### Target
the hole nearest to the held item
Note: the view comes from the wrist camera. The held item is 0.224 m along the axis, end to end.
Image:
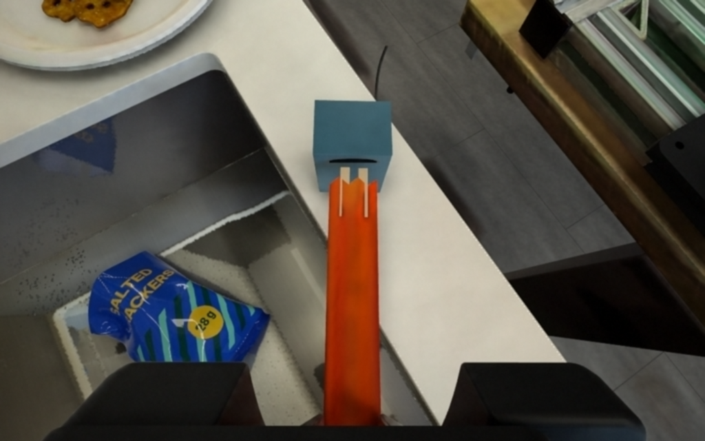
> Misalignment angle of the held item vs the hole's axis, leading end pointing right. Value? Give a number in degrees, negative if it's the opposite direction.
+0.5
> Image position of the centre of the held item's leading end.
(354, 168)
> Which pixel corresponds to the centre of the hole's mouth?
(352, 160)
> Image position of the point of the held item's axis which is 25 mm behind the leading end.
(353, 212)
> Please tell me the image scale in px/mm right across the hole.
1.8
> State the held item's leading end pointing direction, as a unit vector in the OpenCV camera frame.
[0.01, -0.96, 0.27]
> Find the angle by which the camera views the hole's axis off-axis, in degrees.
63.5
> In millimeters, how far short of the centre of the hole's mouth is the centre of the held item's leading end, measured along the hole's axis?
5.5 mm
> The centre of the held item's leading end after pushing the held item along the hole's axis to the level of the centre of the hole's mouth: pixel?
(354, 159)
